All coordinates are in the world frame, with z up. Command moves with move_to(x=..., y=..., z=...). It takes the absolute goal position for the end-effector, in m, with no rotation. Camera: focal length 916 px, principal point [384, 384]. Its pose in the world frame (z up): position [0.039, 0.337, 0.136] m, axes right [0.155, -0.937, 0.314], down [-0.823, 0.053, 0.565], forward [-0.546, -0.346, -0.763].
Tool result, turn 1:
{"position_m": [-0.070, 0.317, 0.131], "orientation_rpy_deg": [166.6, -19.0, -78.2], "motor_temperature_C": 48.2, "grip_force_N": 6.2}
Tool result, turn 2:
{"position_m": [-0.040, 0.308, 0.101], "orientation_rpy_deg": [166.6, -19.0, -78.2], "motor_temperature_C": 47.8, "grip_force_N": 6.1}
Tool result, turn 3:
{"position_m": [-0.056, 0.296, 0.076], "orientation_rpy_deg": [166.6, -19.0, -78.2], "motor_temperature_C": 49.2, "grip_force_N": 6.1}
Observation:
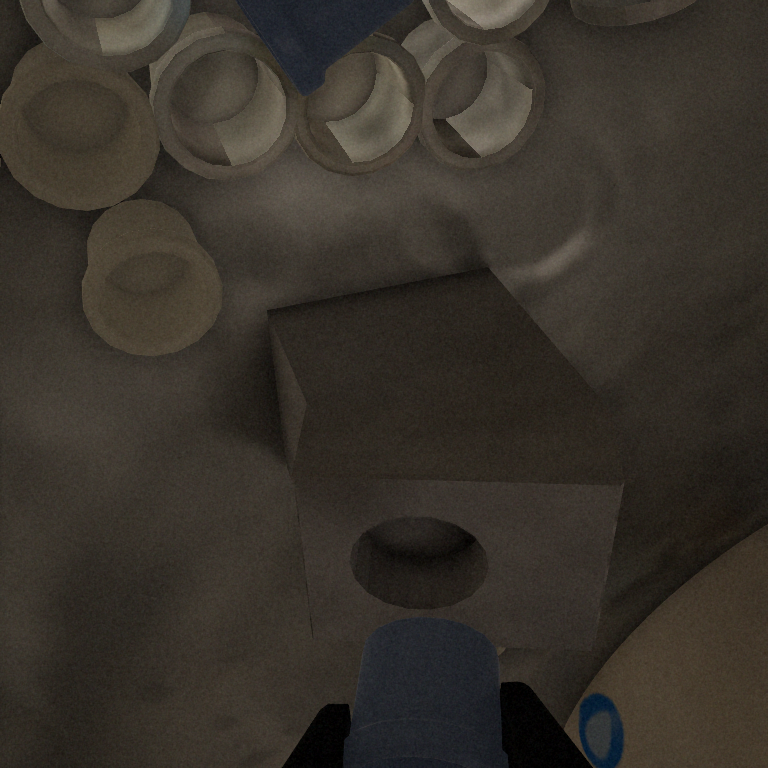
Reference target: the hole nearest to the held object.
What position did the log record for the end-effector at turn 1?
[-0.070, 0.317, 0.131]

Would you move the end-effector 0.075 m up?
move_to(x=-0.056, y=0.296, z=0.151)
